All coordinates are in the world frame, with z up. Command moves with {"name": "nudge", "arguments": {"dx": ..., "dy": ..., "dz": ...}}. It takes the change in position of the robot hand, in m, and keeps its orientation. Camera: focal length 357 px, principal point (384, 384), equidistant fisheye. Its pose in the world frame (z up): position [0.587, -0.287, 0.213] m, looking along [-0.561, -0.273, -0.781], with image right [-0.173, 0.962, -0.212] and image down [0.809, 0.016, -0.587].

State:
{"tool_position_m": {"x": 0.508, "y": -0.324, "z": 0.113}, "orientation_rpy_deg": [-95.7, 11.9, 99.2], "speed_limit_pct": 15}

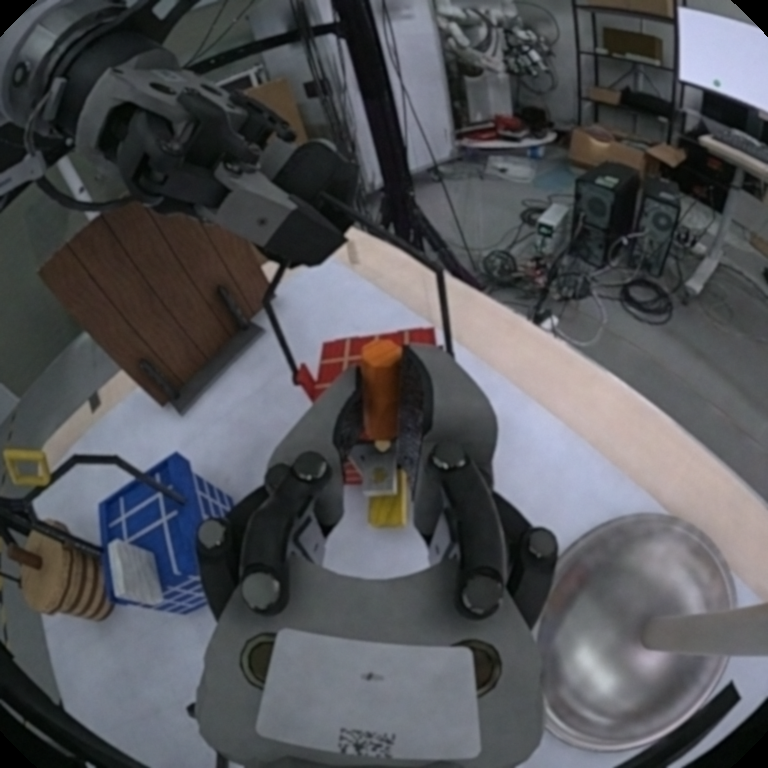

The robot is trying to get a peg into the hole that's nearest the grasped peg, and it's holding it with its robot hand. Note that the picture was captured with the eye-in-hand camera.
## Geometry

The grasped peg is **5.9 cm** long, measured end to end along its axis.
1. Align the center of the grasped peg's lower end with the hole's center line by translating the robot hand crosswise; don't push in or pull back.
{"name": "nudge", "arguments": {"dx": 0.004, "dy": -0.007, "dz": 0.000}}
